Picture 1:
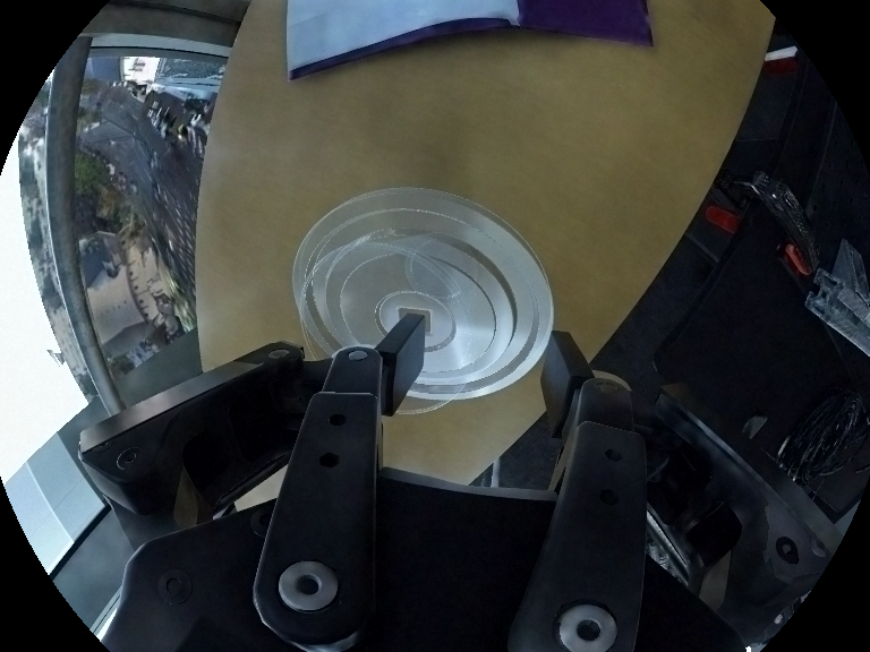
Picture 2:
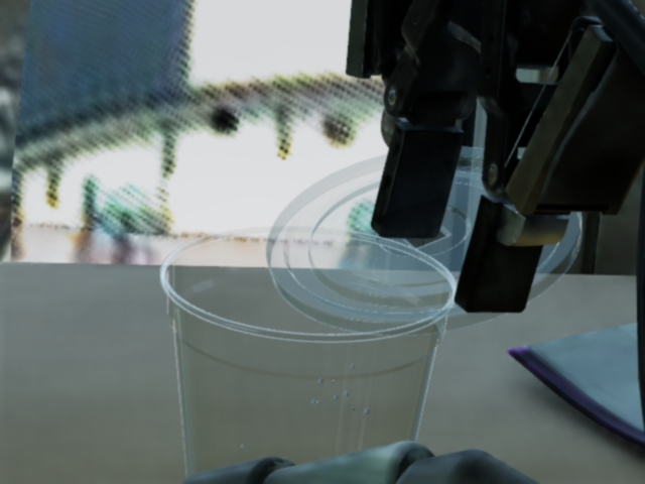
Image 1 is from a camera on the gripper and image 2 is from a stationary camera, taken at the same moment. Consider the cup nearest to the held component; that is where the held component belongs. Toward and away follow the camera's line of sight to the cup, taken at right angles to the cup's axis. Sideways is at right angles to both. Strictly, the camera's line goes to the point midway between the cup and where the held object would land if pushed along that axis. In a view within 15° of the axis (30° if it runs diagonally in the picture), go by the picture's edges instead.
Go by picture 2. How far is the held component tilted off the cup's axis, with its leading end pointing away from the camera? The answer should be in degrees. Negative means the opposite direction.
+12.9

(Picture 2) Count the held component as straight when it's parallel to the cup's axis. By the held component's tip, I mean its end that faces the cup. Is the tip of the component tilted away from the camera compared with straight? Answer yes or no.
yes

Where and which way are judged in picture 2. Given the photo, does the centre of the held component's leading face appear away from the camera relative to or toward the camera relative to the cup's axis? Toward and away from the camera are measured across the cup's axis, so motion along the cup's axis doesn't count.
Toward

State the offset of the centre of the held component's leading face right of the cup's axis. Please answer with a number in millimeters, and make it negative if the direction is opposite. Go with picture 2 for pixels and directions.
+35

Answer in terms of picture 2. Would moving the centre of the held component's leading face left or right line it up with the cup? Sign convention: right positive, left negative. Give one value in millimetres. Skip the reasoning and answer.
-35
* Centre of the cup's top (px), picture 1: [378, 339]
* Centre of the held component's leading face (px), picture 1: [417, 314]
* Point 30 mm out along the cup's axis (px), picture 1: [348, 374]
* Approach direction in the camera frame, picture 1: [0.27, -0.45, 0.85]
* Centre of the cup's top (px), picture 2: [309, 277]
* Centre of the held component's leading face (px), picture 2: [424, 243]
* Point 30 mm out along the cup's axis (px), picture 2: [315, 189]
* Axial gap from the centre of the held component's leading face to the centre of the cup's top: 18 mm
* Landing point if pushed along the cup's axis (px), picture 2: [420, 296]
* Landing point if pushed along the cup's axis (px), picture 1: [430, 297]

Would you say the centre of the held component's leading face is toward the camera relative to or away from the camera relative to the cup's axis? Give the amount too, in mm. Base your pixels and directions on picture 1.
Toward, 36 mm

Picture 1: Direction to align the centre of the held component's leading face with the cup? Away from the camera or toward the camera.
Away
